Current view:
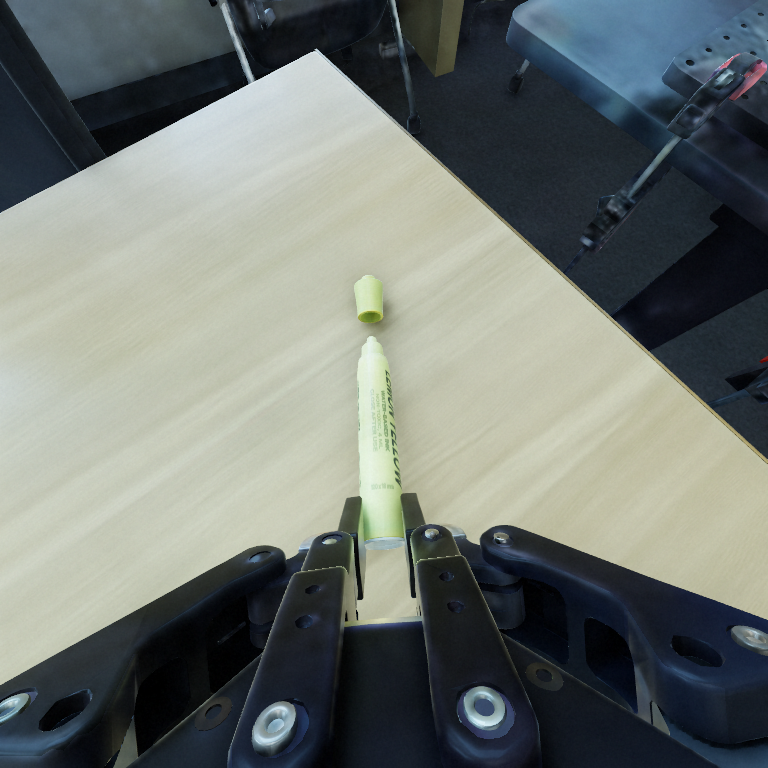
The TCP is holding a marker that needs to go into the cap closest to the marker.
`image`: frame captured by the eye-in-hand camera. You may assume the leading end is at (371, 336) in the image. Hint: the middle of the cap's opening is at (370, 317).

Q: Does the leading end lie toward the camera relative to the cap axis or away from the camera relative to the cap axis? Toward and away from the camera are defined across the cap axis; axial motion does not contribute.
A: toward
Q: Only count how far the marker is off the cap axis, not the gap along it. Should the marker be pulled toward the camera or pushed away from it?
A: pushed
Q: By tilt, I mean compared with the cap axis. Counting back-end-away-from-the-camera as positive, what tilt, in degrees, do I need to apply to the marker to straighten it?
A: 19.0 degrees
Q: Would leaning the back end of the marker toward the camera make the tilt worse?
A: Yes
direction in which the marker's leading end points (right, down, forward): [-0.07, -0.80, 0.59]
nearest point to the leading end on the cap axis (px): (372, 343)
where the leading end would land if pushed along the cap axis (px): (369, 310)
